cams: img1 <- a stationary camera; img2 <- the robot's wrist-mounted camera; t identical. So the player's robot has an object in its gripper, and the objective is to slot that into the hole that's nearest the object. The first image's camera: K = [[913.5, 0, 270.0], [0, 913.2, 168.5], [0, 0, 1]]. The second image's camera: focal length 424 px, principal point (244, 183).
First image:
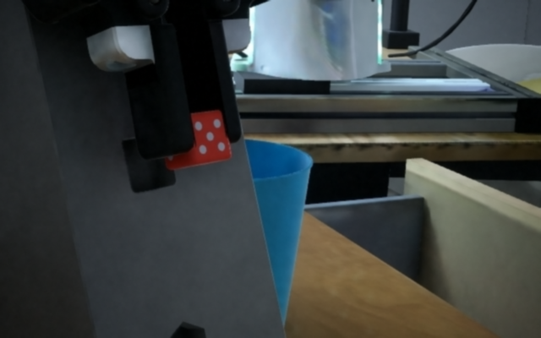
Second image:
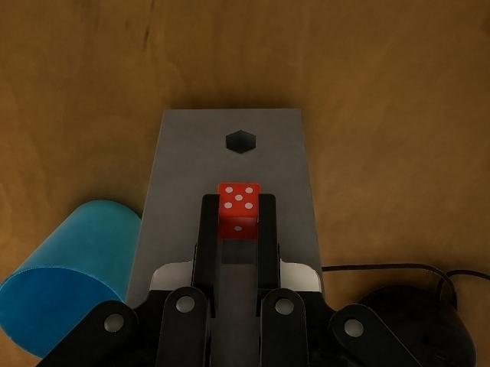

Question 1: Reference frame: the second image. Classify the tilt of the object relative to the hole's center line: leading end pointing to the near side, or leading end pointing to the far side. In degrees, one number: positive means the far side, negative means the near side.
-1
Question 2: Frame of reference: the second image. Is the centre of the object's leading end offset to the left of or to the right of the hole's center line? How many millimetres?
right, 0.1 mm
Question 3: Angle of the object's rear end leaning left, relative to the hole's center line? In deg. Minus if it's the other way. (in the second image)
-2
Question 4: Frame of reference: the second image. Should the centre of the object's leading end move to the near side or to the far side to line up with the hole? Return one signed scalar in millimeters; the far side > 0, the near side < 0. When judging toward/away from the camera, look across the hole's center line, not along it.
3.2
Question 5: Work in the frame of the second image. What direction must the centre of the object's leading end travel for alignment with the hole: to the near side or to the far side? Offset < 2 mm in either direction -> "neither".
far side
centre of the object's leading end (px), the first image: (180, 143)
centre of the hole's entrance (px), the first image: (149, 162)
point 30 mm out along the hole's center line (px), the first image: (205, 148)
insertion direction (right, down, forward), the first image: [-0.66, 0.14, 0.74]
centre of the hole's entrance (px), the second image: (239, 244)
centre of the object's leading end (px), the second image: (238, 224)
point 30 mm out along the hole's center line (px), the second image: (237, 198)
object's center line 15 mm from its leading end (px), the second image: (238, 198)
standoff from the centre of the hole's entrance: 18.8 mm
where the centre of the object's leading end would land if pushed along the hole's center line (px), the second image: (239, 251)
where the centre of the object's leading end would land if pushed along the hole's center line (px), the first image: (146, 152)
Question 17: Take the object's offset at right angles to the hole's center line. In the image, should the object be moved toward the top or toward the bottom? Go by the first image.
Bottom
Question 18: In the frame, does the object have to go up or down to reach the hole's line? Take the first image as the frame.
It has to go down in the frame.
